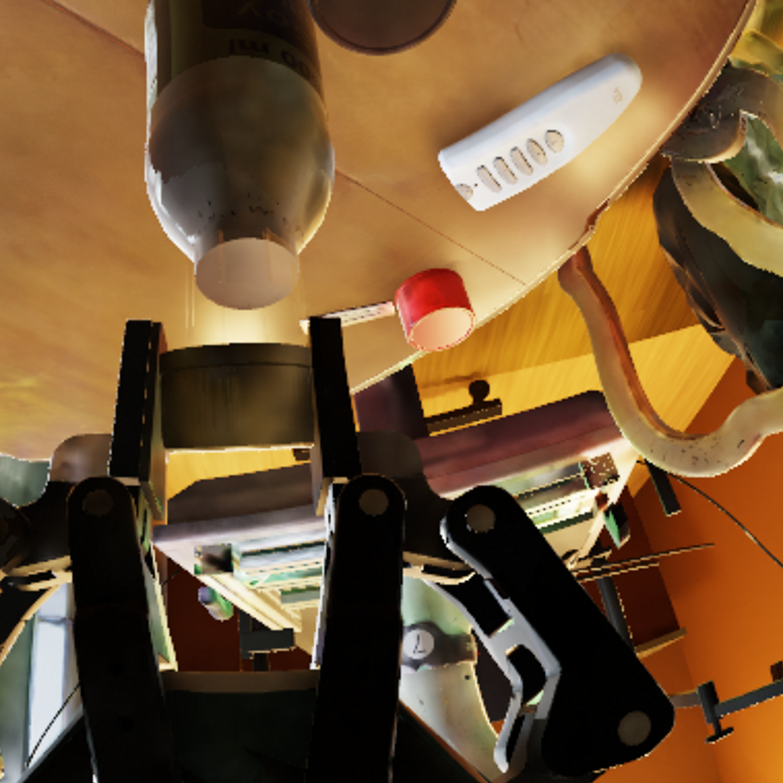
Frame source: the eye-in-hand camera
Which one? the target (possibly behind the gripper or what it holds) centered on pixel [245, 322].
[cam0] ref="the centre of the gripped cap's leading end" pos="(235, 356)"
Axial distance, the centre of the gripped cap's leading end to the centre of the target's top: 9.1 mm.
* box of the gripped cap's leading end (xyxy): [157, 342, 313, 367]
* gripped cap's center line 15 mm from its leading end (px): (238, 426)
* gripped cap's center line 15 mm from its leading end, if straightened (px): (238, 416)
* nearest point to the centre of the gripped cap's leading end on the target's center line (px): (247, 355)
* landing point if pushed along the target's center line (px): (233, 323)
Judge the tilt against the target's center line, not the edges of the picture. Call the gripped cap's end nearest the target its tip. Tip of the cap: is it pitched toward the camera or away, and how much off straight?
Toward, 27.2°
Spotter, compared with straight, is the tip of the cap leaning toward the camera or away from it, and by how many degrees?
Toward the camera, 27.2°
